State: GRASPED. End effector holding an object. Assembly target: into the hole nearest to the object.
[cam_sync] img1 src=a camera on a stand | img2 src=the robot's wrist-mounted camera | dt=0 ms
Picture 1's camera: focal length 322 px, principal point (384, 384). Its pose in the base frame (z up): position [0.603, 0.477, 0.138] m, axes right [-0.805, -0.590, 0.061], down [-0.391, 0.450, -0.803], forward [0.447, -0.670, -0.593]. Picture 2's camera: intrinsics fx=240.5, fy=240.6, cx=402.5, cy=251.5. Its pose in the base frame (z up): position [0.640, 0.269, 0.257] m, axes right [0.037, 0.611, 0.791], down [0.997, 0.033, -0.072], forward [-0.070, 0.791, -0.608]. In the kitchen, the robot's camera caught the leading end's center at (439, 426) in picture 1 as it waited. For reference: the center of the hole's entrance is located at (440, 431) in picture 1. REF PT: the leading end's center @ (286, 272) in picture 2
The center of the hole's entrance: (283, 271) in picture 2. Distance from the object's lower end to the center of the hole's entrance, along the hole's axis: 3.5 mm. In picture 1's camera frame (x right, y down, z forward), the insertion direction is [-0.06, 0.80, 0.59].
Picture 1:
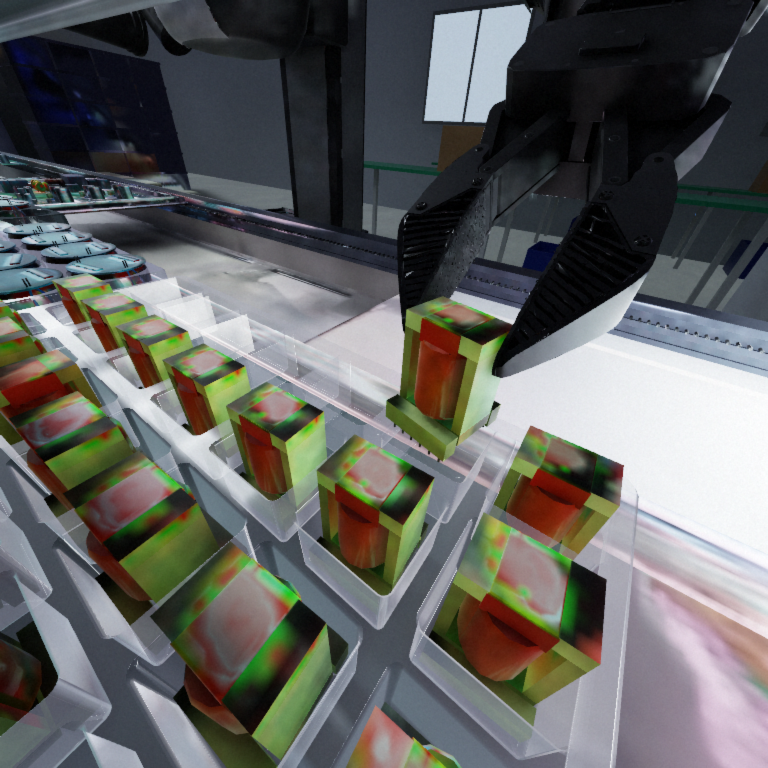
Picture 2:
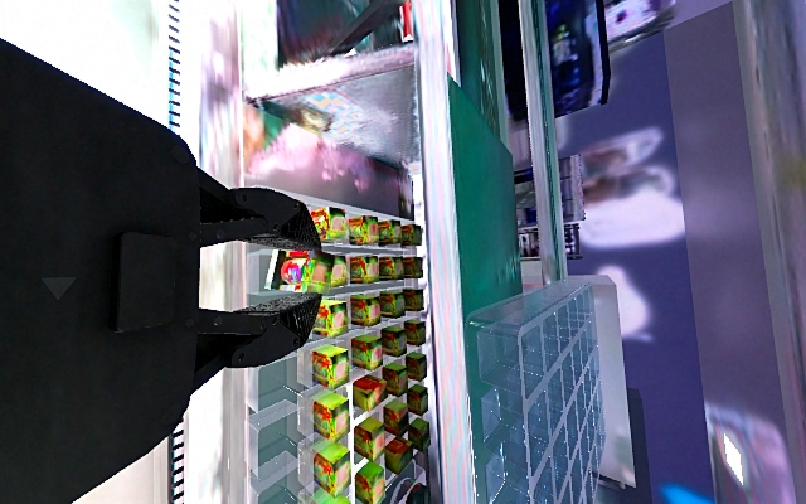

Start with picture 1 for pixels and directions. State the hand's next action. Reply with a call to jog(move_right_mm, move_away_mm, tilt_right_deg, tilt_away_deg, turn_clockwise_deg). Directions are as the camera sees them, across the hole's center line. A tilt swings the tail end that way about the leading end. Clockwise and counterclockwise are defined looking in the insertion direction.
jog(0.9, 0.7, 1, 1, -12)
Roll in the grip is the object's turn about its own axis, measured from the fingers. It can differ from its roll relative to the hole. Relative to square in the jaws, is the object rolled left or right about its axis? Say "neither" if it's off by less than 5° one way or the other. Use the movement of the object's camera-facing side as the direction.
Left
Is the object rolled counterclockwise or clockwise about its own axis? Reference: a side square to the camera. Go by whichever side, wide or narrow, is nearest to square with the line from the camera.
Clockwise
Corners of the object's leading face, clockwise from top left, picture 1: (393, 426), (439, 397), (484, 426), (438, 462)
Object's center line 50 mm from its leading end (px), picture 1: (459, 323)
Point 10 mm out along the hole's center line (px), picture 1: (444, 415)
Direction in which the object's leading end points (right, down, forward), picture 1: [-0.03, 0.79, 0.61]
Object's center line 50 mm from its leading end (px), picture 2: (320, 272)
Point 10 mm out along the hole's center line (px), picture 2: (288, 271)
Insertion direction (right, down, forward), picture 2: [-0.79, 0.07, 0.61]
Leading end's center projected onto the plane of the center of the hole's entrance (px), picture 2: (284, 272)
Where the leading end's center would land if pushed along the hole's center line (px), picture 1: (437, 432)
